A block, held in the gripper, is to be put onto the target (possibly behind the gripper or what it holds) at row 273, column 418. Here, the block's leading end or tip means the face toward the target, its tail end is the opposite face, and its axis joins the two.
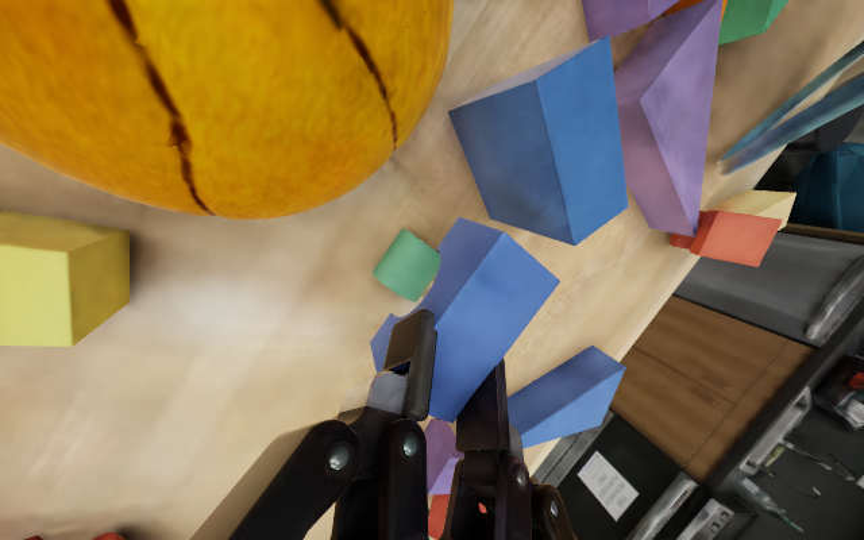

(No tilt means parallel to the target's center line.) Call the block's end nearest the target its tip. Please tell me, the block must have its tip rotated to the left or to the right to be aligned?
To the left.

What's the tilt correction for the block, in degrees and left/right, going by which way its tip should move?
3° left
